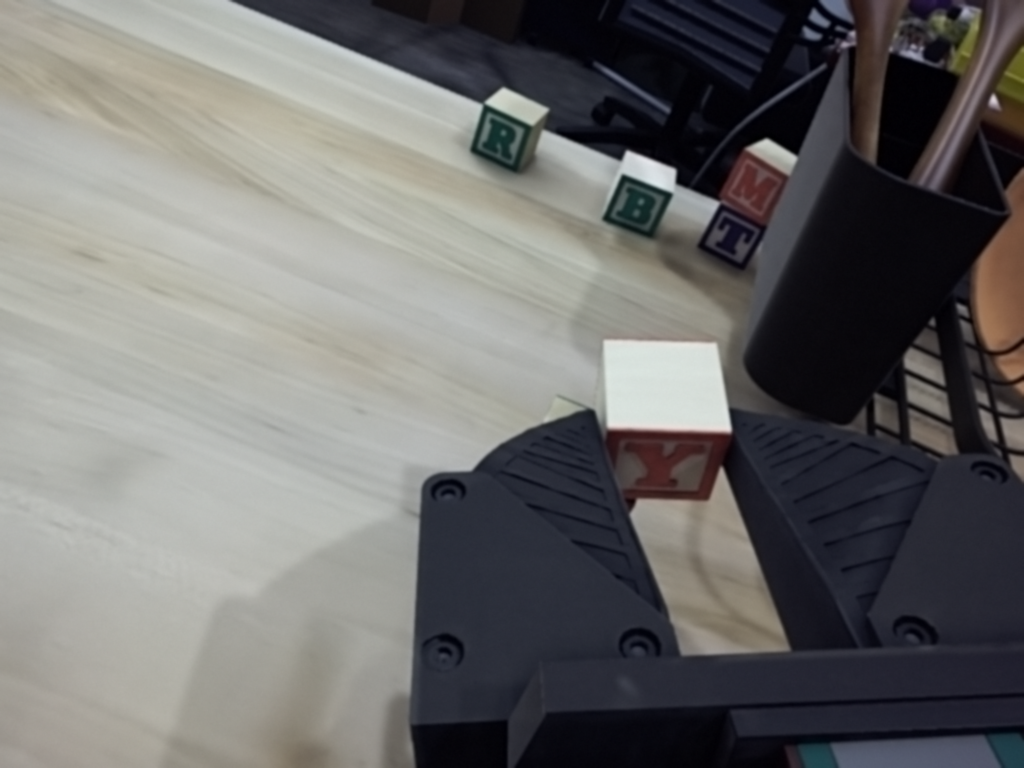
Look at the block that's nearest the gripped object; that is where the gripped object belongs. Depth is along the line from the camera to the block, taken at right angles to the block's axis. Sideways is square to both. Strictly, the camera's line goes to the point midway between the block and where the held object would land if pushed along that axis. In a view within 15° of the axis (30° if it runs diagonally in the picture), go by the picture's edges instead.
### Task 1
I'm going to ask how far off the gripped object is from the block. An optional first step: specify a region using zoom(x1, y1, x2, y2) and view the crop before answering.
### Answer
zoom(440, 350, 760, 670)
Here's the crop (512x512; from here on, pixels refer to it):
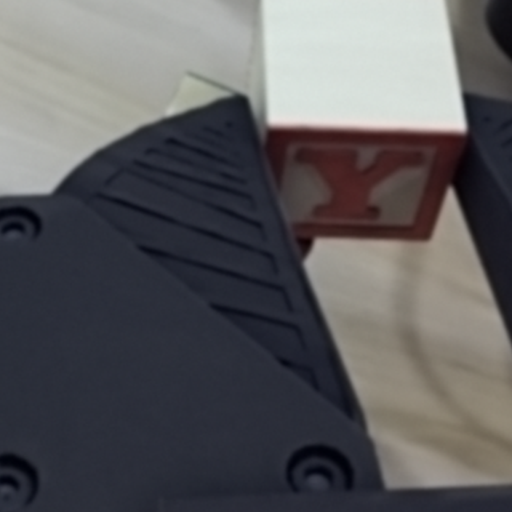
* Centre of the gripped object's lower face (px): (334, 164)
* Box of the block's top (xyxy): [150, 69, 333, 248]
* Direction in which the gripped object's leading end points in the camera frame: [0.00, 0.65, 0.76]
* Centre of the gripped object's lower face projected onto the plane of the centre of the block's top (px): (317, 190)
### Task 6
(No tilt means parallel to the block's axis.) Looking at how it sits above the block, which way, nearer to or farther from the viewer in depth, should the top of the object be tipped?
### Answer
Away from the viewer
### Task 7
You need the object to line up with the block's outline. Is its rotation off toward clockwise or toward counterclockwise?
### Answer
It's off toward counterclockwise.
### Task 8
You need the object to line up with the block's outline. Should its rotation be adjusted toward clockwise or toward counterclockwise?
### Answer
It should be adjusted toward clockwise.
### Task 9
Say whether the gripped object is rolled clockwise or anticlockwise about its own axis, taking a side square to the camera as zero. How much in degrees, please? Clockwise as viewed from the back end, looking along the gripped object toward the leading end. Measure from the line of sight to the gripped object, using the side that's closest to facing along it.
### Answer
Anticlockwise, 14°
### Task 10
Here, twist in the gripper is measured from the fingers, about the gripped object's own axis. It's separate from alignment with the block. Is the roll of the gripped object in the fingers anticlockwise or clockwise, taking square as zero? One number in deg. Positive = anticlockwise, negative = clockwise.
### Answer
-5
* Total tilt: 18°
